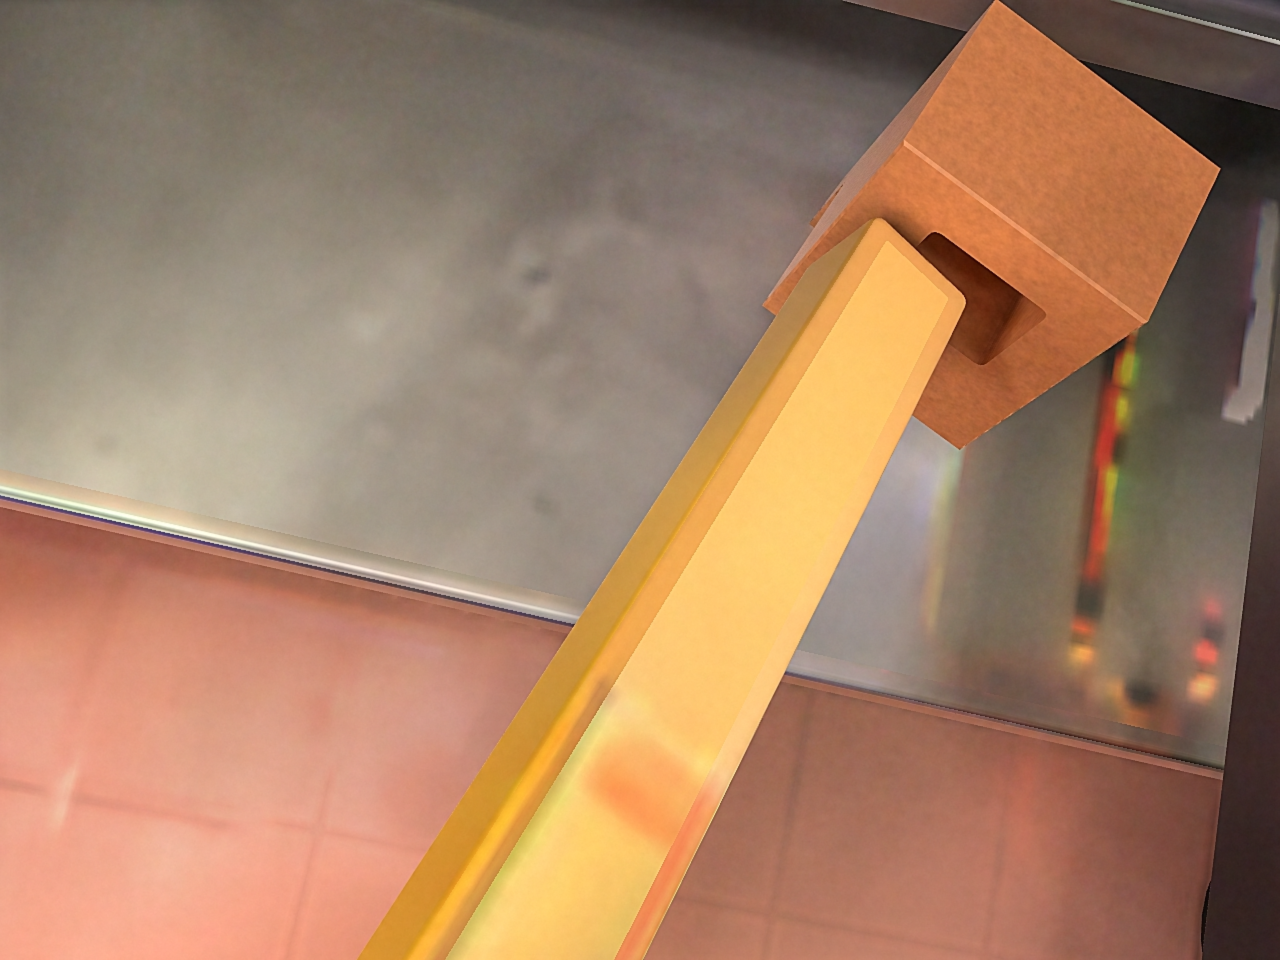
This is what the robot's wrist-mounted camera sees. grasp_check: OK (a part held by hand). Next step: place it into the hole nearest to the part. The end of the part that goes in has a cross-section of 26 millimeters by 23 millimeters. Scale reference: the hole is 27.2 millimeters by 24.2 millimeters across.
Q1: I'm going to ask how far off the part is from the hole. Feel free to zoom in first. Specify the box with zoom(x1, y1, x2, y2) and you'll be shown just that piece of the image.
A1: zoom(580, 70, 1190, 680)
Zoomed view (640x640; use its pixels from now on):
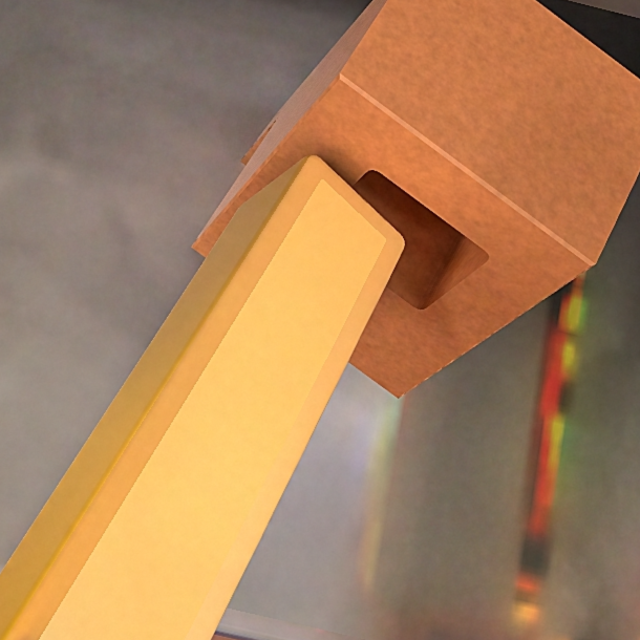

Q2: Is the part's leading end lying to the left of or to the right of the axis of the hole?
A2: left

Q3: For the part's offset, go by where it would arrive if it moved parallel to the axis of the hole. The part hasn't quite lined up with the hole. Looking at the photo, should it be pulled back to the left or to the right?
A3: It should be pulled back to the right.

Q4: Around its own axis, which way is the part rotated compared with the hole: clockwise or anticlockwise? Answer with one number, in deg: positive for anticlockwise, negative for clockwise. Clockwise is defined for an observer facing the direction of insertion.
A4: -9

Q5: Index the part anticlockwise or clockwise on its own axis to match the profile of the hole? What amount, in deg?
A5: 9 degrees anticlockwise

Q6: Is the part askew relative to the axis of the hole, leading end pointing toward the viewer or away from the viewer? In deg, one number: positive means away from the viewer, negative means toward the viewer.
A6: 4

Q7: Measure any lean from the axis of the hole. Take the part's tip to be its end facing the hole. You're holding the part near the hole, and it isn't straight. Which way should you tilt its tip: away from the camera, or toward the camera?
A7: toward

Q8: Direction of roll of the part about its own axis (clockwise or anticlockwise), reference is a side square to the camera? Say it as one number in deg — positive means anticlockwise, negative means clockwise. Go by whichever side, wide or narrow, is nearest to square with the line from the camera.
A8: -19
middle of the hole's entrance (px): (397, 242)
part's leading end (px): (323, 219)
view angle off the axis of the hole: 50 degrees
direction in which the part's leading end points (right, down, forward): [0.46, -0.72, 0.51]
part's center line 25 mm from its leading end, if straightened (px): (264, 314)
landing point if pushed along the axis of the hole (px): (331, 206)
